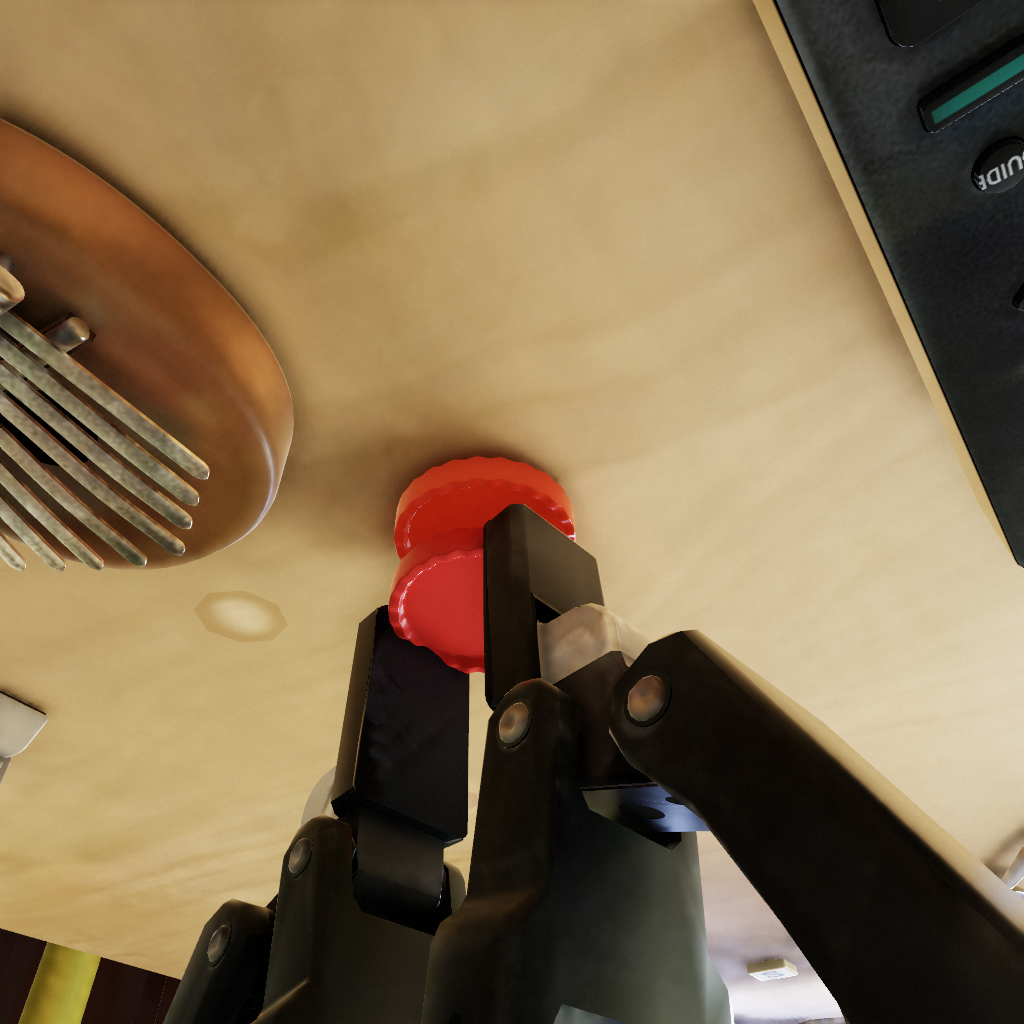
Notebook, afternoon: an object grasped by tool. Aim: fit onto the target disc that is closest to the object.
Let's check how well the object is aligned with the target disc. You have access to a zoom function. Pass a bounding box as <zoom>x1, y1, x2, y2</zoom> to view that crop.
<zoom>290, 380, 580, 670</zoom>
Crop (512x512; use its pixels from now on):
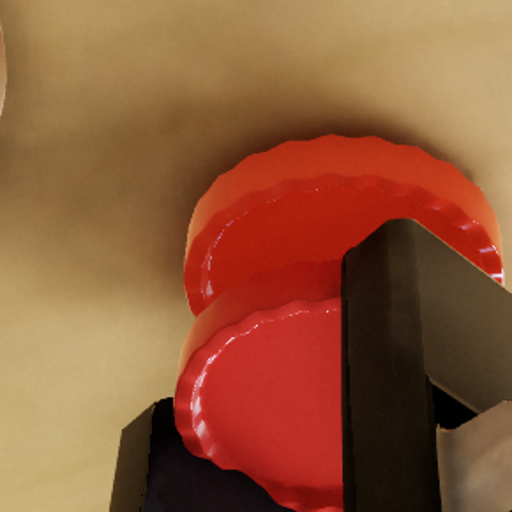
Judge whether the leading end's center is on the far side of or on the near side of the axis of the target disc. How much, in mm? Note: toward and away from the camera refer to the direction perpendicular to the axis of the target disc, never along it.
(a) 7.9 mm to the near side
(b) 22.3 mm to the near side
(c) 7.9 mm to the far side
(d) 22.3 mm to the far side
c
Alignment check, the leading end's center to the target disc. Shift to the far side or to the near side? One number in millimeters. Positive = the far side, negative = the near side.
-7.9
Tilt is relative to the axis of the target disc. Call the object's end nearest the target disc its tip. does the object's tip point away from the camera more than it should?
yes
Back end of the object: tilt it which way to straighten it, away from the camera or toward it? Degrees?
Away from the camera, 6°
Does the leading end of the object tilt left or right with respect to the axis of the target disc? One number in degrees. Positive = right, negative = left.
0
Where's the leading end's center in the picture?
(337,373)
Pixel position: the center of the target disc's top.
(344,291)
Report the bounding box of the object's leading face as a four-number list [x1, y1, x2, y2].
[179, 256, 493, 474]
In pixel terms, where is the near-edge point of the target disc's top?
(346,175)
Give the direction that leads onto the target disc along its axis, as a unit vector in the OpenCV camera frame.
[-0.01, -0.73, 0.69]
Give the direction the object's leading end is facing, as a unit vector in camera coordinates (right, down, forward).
[-0.01, -0.65, 0.76]
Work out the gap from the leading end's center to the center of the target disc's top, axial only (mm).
4.1
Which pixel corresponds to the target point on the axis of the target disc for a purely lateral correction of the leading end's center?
(343,323)
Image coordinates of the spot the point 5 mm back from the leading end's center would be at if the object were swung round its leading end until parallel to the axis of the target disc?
(336,414)
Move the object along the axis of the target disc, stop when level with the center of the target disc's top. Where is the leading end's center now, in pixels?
(338,342)
